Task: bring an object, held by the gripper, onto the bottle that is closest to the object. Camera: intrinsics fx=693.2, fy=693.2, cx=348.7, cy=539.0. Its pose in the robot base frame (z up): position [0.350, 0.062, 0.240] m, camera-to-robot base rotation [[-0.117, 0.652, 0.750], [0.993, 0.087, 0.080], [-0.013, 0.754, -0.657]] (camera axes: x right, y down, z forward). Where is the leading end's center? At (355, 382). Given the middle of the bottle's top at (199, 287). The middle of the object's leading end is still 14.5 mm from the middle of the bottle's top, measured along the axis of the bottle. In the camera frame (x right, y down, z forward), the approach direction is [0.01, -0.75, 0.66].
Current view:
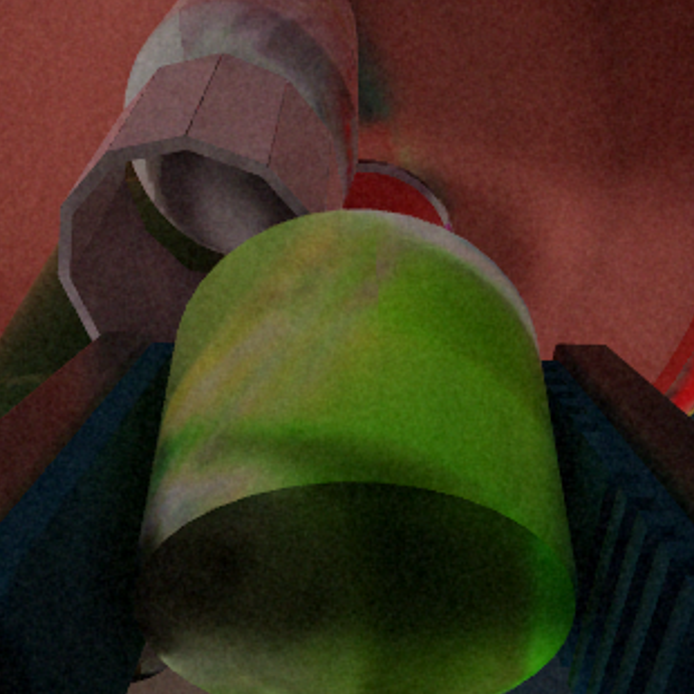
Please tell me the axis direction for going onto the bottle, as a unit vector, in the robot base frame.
[0.00, 0.00, -1.00]

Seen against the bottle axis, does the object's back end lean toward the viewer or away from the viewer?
Away

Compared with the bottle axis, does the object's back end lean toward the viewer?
No

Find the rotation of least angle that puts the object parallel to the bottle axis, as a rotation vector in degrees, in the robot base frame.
[0, -2, 0]

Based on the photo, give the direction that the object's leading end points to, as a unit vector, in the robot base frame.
[-0.03, 0.00, -1.00]

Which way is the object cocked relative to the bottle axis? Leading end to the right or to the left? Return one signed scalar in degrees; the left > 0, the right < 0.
0

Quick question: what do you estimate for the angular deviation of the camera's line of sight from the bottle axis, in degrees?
31 degrees

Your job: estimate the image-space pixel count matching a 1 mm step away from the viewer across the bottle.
7.3

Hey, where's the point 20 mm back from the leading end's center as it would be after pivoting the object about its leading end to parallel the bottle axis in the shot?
(354, 507)

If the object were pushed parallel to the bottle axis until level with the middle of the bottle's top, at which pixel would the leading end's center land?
(356, 314)
